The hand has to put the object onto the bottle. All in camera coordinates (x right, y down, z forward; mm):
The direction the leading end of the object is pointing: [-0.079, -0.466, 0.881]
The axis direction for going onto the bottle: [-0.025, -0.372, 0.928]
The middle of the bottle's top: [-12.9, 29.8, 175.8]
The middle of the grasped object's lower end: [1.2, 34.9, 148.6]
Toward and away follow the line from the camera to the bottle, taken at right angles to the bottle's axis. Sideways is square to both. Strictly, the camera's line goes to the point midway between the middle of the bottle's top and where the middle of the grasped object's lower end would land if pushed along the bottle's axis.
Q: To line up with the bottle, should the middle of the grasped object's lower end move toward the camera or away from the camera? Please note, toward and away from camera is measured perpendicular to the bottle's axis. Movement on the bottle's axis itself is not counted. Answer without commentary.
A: away

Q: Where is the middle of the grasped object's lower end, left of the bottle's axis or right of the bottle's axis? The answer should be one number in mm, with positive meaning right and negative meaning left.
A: 13.3

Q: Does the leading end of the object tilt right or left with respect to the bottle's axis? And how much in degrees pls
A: left, 3°

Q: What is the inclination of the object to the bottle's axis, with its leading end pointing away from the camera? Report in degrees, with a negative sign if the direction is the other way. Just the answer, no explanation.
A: -6
